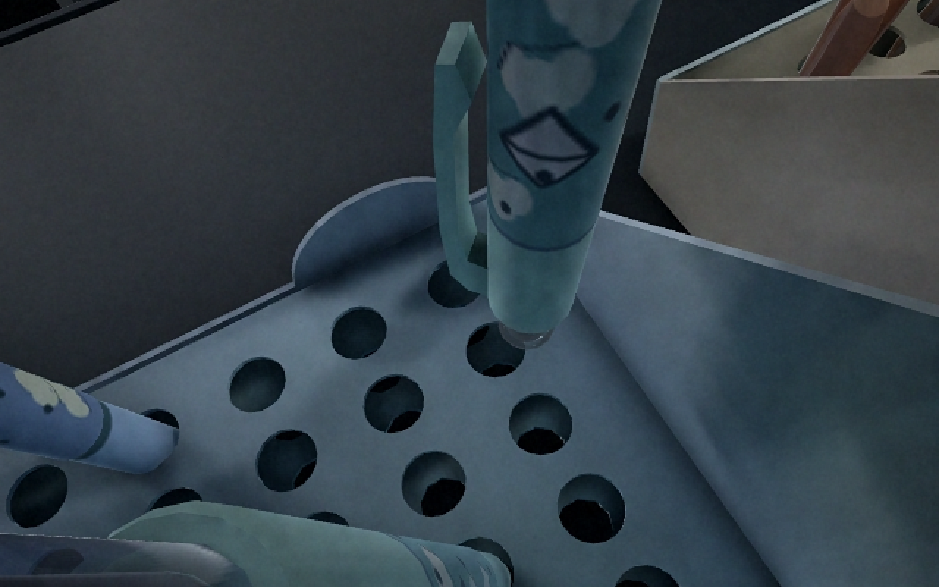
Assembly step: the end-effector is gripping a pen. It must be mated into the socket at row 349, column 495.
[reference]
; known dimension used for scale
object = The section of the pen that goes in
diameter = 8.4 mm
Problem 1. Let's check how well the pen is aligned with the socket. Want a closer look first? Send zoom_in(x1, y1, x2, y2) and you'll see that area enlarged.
zoom_in(330, 140, 760, 570)
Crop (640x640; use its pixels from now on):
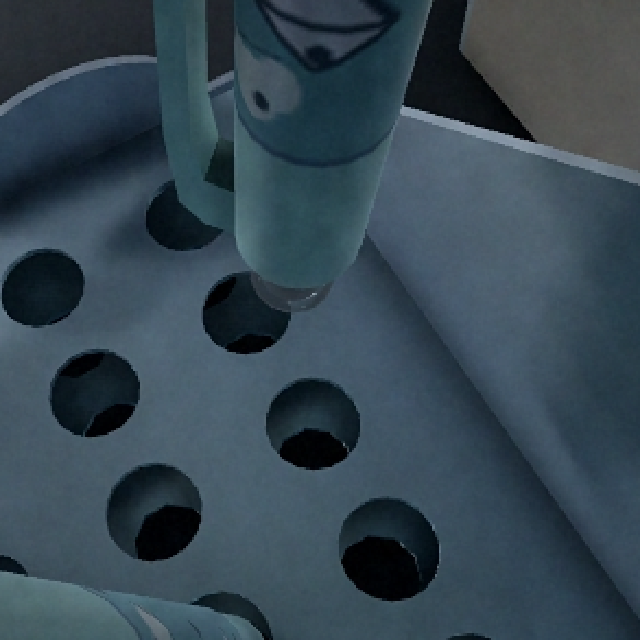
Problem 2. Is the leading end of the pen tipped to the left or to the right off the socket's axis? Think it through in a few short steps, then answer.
Leading end at (291, 278)
30 mm back along its center line: (311, 139)
If it were straight, that would be at (290, 102)
The difference has a component of 18.5 px to the right
At about 13.61 px/mm, that's 18.5 / 13.61 = 1.4 mm
Its back end leans asin(1.4 / 30) = 3° that way, so its leading end points to the left
So: left
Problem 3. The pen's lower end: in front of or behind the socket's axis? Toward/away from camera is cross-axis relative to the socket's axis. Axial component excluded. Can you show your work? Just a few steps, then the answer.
Leading end at (291, 278), socket at (246, 312)
Gap along the axis ≈ 29.7 mm
Pushed straight in, it lands at (292, 380)
Its miss has a component of 71.2 px toward the viewer
Scale that way ≈ 7.27 px/mm
Offset = 71.2 / 7.27 = 9.8 mm
So: in front
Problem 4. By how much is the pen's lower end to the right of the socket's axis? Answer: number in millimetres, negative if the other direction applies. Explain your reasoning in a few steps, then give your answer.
Leading end at (291, 278), socket at (246, 312)
Gap along the axis ≈ 29.7 mm
Pushed straight in, it lands at (292, 380)
Its miss has a component of 41.9 px to the right
Scale that way ≈ 7.8 px/mm
Offset = 41.9 / 7.8 = 5.4 mm
So: 5.4
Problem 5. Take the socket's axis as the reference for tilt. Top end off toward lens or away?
toward
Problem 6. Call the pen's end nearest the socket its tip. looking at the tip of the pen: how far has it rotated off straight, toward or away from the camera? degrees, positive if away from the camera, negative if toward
+6°
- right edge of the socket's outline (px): (291, 309)
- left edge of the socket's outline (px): (201, 314)
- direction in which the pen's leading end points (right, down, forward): [0.03, 0.38, 0.92]
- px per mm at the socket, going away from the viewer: 7.0
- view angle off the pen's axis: 20 degrees
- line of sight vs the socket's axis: 24 degrees
